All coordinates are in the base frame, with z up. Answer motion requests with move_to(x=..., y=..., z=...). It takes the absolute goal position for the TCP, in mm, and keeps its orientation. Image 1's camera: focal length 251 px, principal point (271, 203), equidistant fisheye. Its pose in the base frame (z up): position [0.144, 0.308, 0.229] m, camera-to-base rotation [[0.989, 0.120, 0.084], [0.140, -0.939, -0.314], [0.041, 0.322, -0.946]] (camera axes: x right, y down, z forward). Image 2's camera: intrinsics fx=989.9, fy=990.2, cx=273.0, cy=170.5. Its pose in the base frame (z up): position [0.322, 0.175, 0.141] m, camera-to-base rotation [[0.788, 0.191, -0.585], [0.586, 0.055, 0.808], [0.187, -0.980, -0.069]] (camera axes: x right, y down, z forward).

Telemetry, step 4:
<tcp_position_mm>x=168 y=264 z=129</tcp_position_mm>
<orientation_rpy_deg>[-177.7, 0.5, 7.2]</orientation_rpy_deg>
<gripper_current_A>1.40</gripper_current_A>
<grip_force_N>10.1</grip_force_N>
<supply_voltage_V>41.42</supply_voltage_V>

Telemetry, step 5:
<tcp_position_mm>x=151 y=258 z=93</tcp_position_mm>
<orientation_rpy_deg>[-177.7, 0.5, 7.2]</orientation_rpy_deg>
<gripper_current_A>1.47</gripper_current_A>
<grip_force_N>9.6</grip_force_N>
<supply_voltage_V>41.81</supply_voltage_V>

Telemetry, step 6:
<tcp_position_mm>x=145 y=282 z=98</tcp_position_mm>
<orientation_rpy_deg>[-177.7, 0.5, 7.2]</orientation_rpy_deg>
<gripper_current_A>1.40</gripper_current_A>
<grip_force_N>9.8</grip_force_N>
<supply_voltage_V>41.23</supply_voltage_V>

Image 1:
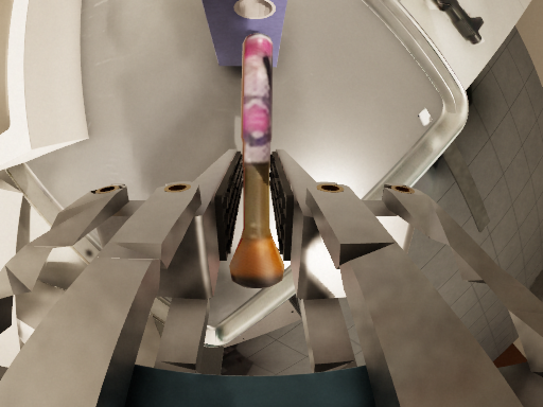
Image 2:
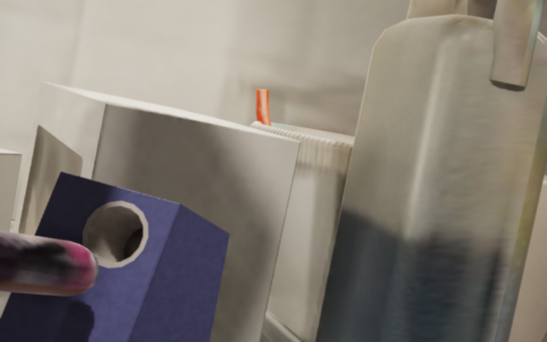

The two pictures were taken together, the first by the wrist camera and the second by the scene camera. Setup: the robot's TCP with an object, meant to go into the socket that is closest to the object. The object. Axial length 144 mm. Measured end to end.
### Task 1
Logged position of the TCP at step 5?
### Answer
x=151 y=258 z=93
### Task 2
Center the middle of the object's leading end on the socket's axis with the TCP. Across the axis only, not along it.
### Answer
move_to(x=142, y=286, z=110)
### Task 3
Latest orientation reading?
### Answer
[-177.7, 0.5, 7.2]
